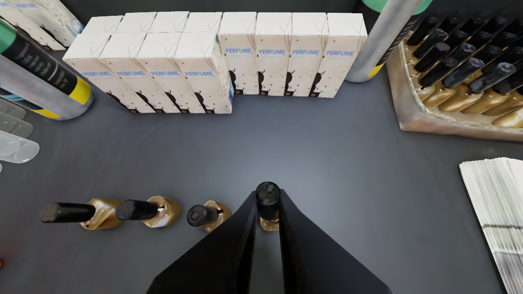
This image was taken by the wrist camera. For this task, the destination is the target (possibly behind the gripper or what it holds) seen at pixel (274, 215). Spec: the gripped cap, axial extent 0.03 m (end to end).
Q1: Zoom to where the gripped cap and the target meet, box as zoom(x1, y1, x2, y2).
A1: zoom(210, 160, 310, 260)
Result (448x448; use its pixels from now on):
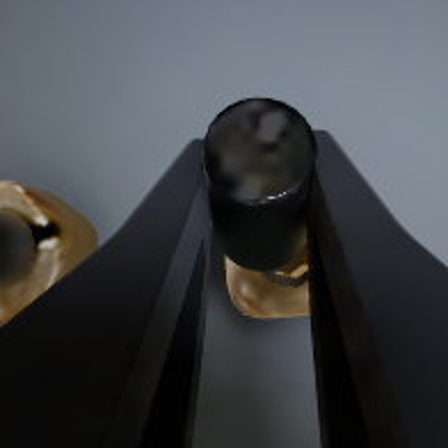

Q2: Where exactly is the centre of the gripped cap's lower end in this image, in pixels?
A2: (260, 223)

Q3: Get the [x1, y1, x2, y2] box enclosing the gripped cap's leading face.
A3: [212, 177, 307, 273]

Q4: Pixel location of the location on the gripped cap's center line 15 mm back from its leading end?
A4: (260, 188)

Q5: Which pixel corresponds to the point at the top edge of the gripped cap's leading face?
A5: (259, 177)

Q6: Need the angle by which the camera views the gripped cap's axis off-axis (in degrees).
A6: 19°

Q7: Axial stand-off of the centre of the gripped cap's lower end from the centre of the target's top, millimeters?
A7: Hard to tell from nearly end-on: probably 0 to 14 mm. A look from the side would settle it.

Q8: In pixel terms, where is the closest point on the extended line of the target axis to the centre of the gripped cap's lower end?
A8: (292, 249)

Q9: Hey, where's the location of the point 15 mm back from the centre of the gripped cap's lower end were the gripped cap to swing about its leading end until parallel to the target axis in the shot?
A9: (261, 219)

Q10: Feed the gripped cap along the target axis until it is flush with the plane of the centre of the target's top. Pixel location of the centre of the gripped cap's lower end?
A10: (260, 224)

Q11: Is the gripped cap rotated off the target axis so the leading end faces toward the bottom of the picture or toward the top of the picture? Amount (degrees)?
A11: Down, 17°

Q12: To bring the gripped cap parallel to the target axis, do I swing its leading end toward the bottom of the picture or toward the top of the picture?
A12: Up

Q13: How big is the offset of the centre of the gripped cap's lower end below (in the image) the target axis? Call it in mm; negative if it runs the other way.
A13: -4.0
